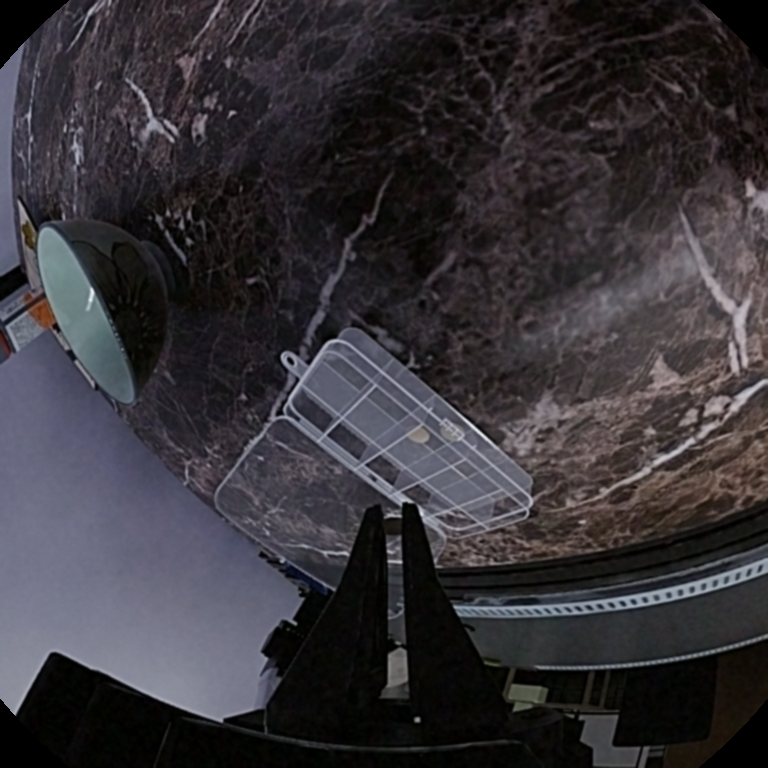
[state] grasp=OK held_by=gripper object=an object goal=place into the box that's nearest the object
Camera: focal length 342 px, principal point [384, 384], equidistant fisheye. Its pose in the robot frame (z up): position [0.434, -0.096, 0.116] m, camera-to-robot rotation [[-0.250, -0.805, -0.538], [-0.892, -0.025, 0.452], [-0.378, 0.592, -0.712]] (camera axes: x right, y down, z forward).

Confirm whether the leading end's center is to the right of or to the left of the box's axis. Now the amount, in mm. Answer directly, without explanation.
Left, 0.3 mm
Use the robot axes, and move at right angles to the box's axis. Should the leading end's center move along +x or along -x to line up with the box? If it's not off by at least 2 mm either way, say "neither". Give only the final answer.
neither
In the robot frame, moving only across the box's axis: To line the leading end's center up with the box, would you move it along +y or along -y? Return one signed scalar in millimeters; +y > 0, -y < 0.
-0.4
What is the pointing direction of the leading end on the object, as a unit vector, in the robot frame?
[0.15, 0.34, -0.93]
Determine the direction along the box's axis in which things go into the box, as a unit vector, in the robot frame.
[0.00, 0.00, -1.00]
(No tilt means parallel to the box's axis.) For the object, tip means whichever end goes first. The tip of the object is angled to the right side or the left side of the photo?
It is angled to the left side.
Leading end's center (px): [394, 519]
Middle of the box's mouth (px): [422, 454]
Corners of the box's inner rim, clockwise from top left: [384, 450], [423, 424], [464, 458], [422, 479]
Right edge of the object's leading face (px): [409, 520]
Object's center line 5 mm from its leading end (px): [394, 531]
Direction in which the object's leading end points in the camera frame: [0.00, -0.68, 0.73]
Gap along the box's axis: 35.1 mm
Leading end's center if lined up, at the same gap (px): [394, 519]
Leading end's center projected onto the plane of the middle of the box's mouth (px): [422, 455]
